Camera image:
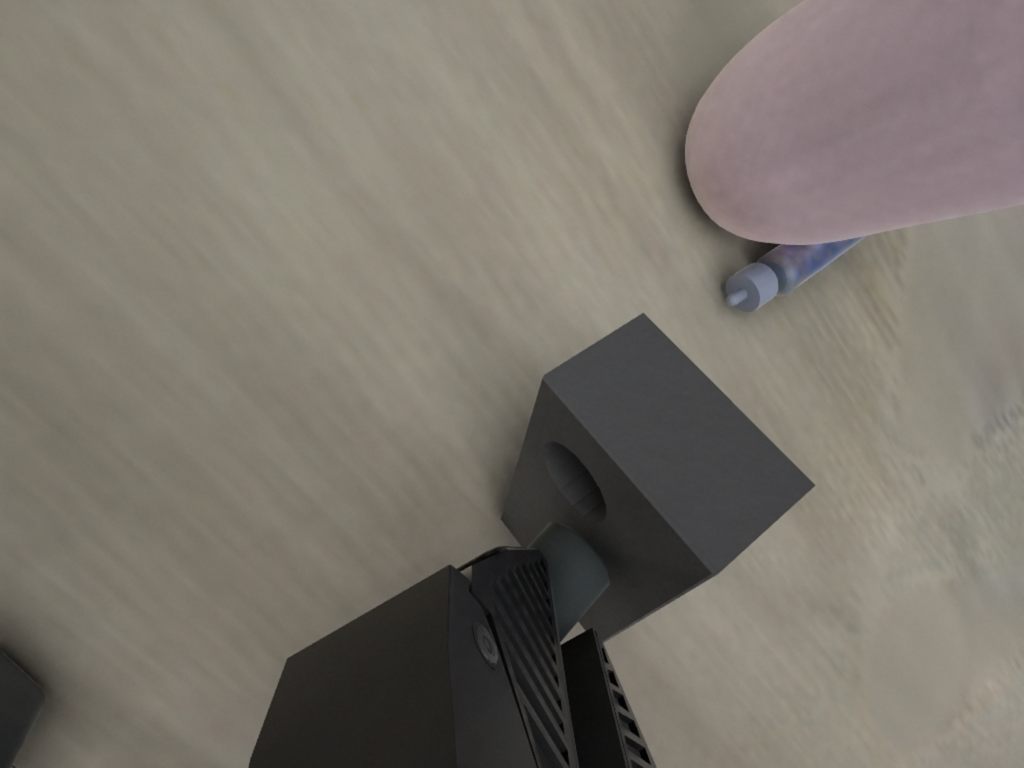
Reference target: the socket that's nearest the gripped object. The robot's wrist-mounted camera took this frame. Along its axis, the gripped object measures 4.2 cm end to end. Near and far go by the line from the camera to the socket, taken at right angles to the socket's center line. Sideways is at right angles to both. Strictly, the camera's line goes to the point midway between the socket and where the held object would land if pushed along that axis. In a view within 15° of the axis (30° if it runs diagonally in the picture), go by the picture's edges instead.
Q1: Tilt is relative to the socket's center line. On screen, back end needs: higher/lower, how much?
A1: Higher, 7°

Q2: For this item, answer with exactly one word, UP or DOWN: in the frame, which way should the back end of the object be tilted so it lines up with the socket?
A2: UP

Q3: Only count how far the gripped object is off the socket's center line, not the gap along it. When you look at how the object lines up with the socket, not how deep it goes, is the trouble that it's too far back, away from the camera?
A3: Yes

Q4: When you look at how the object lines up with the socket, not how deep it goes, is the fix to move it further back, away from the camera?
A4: No

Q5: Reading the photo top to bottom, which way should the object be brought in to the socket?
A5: Toward the top

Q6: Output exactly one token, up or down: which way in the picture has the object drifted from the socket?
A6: down

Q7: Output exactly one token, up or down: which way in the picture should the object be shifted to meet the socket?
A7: up
